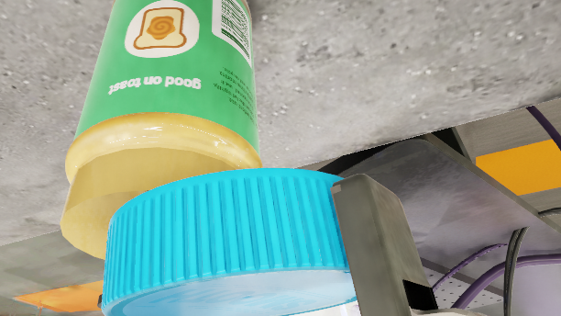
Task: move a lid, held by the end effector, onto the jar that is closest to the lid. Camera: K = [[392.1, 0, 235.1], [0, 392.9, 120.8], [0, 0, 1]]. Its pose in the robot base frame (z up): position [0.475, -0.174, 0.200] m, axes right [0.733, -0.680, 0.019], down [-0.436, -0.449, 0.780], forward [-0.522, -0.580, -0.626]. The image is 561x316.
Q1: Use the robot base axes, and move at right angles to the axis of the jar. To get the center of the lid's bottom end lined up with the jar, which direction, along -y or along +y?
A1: -y
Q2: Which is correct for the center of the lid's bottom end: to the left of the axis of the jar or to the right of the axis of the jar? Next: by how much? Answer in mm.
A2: 24.4 mm right
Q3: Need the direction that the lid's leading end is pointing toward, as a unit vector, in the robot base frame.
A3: [0.00, 0.12, -0.99]
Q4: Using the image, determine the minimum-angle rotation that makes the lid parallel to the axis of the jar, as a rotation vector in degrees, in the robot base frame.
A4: [-7, 0, 0]
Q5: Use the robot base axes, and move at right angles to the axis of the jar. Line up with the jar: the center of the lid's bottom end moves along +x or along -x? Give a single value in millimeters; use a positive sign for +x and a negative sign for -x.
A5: -37.5
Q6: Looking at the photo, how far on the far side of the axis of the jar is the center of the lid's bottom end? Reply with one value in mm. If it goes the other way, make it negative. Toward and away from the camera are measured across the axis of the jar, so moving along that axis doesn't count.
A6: -28.5
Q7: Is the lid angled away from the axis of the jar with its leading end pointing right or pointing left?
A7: left
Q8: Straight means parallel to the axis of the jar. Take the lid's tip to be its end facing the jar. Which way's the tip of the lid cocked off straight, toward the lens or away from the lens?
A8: Toward
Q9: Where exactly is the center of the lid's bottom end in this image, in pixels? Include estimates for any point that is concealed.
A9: (240, 225)
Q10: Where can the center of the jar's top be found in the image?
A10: (161, 236)
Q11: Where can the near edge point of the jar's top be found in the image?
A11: (155, 189)
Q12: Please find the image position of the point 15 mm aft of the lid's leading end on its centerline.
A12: (246, 280)
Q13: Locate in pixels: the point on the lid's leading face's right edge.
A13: (359, 217)
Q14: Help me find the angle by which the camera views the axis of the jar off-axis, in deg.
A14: 68
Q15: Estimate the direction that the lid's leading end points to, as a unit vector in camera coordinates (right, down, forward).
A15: [-0.10, -0.83, 0.55]
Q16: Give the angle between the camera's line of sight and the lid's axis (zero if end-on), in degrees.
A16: 71
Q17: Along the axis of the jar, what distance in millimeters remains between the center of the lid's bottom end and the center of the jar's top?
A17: 7.8 mm
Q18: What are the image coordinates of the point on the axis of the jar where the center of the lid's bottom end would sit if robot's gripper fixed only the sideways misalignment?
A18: (159, 259)
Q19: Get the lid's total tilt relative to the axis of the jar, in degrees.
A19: 7
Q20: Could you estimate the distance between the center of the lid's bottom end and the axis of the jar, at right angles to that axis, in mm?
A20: 37.5
